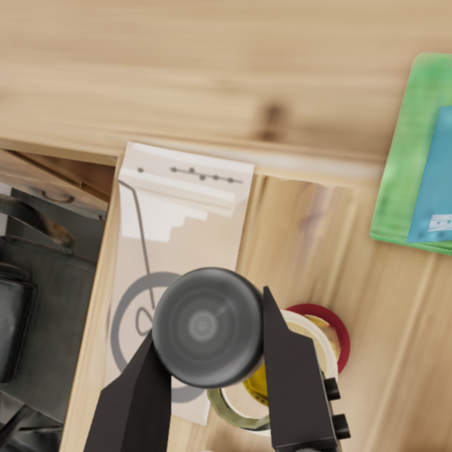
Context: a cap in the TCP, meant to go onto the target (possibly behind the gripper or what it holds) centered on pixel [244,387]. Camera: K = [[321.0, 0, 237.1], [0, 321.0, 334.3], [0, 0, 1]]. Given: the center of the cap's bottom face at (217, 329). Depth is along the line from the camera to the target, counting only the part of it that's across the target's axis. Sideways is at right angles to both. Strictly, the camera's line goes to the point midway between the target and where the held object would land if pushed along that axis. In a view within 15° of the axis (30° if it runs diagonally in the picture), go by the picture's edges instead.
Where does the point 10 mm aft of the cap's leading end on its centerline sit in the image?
(206, 327)

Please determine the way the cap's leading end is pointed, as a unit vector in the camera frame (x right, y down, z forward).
[0.29, 0.08, 0.95]

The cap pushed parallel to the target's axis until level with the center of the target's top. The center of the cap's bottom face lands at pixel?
(237, 328)

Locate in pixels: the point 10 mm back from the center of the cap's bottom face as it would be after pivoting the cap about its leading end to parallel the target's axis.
(205, 330)

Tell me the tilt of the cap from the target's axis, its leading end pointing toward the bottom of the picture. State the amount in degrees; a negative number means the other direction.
+6

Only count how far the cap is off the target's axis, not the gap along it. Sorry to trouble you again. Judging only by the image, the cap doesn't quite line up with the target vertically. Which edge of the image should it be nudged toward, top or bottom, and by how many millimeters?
Bottom, 25 mm
